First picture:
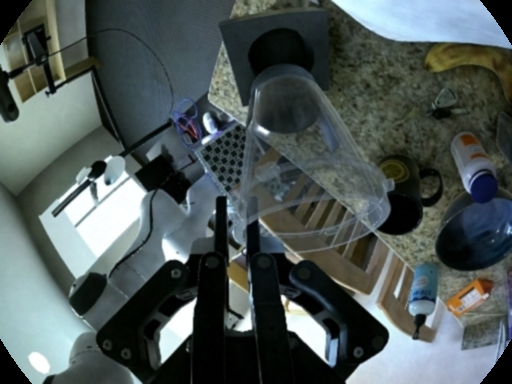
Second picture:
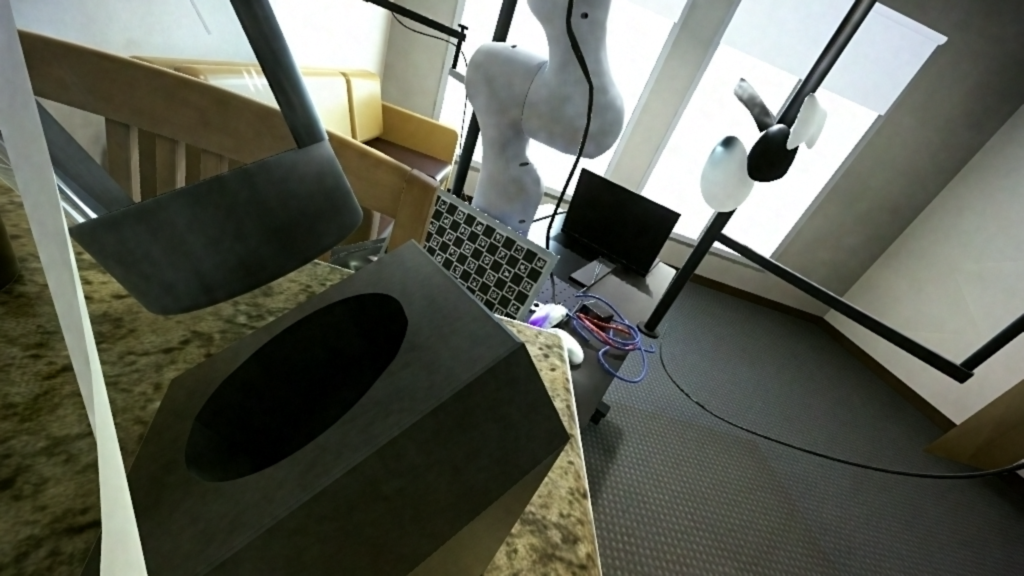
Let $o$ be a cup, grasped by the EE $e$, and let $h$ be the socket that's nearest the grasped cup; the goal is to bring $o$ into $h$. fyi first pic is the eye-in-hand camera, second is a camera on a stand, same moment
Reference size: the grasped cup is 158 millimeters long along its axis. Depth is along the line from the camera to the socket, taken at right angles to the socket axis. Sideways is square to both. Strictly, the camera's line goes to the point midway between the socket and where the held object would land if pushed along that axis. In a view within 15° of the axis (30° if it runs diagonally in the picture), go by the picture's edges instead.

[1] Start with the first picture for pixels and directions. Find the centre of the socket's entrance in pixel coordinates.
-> (282, 58)

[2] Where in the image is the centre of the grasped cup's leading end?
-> (284, 92)

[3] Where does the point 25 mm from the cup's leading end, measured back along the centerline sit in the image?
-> (287, 104)

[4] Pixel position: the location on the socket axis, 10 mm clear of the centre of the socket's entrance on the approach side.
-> (284, 61)

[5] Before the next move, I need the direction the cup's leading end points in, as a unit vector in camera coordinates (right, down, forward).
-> [-0.03, -0.86, 0.52]

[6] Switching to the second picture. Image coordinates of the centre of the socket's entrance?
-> (302, 366)

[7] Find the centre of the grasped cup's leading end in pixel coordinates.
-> (269, 257)

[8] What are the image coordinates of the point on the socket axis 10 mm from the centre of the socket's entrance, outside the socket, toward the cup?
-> (282, 346)

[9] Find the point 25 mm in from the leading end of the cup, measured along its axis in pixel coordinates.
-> (223, 191)

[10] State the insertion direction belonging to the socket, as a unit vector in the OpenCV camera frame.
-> [0.35, 0.76, 0.55]

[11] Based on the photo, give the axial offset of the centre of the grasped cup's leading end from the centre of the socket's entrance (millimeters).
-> 29.9

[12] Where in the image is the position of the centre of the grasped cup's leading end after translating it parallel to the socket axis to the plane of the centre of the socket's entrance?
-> (321, 316)

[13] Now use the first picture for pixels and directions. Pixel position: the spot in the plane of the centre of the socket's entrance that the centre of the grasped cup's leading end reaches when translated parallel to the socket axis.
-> (278, 81)

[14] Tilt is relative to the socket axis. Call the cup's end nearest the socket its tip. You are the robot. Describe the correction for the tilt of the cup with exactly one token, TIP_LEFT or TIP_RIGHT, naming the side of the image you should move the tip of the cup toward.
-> TIP_LEFT

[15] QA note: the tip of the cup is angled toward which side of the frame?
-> Right

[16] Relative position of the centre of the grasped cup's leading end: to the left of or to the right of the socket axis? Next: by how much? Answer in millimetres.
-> 18.5 mm left

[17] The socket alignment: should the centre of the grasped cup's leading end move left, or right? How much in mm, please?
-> 18.5 mm right

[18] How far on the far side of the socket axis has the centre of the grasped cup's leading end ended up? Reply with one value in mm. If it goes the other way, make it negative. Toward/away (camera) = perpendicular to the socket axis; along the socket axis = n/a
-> 23.6

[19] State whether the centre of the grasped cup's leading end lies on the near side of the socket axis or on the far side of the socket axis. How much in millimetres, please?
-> 23.6 mm to the far side

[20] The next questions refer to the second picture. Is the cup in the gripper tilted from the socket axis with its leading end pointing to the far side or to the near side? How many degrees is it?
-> 1° to the near side

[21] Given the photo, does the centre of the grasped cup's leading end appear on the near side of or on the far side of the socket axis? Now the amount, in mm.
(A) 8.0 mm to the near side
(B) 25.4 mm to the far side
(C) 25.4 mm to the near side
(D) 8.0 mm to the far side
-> B

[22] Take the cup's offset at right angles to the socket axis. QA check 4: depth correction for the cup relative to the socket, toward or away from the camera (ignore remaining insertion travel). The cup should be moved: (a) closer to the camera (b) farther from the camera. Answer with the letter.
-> a
